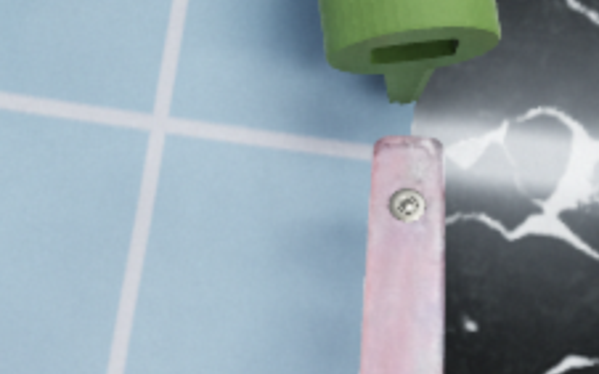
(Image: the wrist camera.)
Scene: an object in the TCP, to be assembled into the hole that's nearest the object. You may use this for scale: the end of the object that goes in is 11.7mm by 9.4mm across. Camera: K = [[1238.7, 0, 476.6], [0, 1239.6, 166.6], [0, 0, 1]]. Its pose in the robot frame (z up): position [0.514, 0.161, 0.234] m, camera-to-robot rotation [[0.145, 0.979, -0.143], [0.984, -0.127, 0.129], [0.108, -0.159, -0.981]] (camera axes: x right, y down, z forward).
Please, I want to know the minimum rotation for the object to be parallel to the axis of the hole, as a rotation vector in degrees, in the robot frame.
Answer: [0, 19, 10]
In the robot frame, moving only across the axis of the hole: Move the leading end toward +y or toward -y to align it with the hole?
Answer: +y
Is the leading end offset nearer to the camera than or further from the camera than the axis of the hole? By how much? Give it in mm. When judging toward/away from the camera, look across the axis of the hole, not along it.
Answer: 0.4 mm nearer
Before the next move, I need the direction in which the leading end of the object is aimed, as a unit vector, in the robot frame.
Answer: [-0.93, 0.18, -0.32]
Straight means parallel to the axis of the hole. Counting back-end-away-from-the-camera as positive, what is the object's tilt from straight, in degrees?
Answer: -19.6 degrees
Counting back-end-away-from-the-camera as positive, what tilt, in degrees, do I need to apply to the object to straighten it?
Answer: 19.6 degrees
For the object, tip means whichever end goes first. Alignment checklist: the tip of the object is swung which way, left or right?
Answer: right
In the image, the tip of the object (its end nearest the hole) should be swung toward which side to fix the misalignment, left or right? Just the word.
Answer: left
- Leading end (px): [409, 146]
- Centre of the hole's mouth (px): [414, 51]
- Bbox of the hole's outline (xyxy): [369, 37, 461, 65]
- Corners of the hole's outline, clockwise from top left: [370, 47], [461, 37], [455, 55], [369, 65]
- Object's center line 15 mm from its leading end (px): [406, 233]
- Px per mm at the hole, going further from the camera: 1.5
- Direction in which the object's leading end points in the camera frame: [0.00, -0.88, 0.47]
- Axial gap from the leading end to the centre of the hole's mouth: 15.1 mm
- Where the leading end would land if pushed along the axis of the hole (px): [396, 53]
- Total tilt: 21.3°
